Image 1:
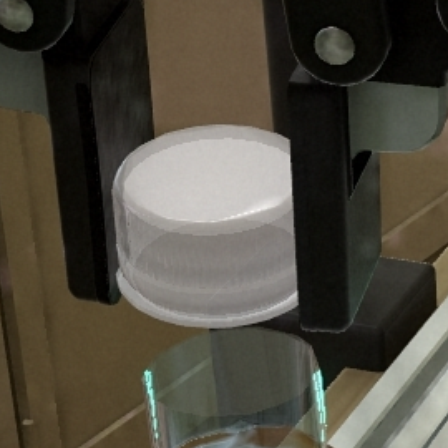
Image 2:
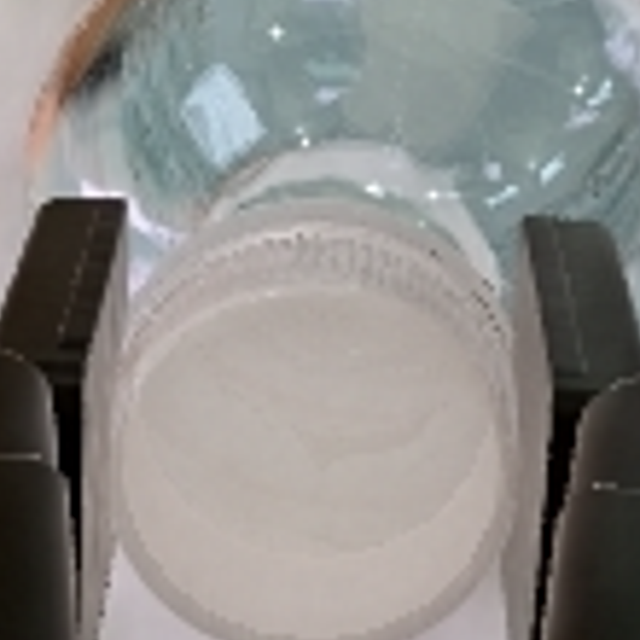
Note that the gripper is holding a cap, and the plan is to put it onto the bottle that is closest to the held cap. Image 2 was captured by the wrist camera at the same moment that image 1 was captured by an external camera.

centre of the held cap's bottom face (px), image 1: x=222, y=266
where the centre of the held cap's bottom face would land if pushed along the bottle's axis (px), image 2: x=329, y=342
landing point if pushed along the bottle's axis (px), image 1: x=232, y=370
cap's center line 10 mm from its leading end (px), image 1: x=216, y=204
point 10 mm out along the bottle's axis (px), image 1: x=225, y=306

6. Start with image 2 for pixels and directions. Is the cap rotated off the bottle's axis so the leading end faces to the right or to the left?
left
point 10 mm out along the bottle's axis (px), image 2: x=317, y=373
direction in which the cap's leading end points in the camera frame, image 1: [0.00, 0.80, 0.60]
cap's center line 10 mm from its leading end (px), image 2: x=310, y=452
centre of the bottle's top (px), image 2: x=327, y=341
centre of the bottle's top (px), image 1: x=231, y=369

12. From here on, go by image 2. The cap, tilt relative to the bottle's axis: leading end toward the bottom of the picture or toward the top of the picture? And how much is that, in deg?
6 degrees up

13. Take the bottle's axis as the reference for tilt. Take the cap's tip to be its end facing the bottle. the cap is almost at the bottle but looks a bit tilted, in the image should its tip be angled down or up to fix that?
its tip should be angled down.
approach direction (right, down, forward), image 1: [0.03, 0.87, 0.50]
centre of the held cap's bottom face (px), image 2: x=314, y=396

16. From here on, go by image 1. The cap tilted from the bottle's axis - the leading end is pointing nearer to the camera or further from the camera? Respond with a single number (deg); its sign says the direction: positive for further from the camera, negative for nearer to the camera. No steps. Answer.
7

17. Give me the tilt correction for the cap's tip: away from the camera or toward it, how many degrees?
Toward the camera, 7°
